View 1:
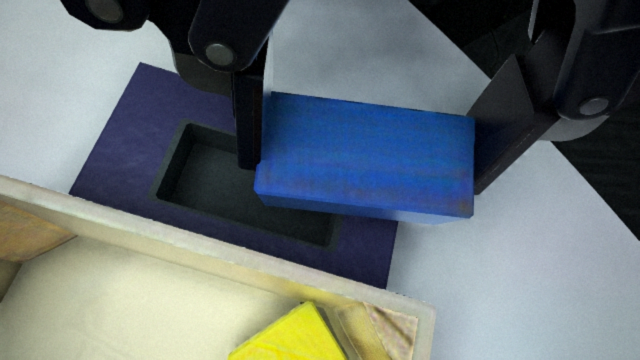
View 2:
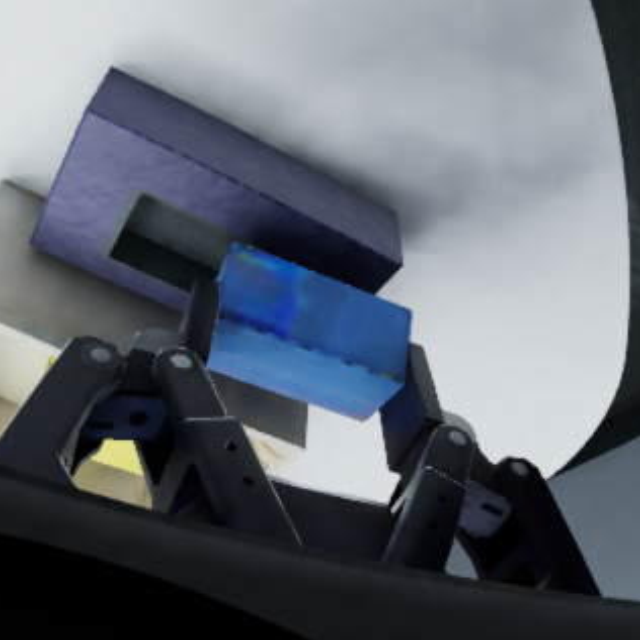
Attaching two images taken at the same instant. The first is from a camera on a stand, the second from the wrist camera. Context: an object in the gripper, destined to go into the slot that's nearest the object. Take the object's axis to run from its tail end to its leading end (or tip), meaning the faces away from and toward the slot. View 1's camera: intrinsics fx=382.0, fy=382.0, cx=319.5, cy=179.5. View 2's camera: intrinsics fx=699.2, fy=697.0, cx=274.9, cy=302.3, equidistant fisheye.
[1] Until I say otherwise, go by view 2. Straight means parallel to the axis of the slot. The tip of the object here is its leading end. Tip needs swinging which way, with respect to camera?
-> Away from the camera.

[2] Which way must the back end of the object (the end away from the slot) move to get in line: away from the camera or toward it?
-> Toward it

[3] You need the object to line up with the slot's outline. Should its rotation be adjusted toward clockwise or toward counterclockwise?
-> It should be adjusted toward clockwise.

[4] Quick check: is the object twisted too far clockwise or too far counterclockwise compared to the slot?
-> counterclockwise

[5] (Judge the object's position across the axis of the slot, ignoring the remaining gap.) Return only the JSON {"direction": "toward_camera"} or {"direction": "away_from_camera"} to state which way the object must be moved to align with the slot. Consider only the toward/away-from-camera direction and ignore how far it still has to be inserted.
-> {"direction": "toward_camera"}

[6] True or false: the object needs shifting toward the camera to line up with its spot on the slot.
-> True

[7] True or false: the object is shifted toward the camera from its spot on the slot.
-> False

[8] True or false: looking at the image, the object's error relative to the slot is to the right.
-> True

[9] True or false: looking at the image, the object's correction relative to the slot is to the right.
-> False

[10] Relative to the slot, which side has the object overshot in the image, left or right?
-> Right

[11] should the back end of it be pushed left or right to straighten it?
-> right
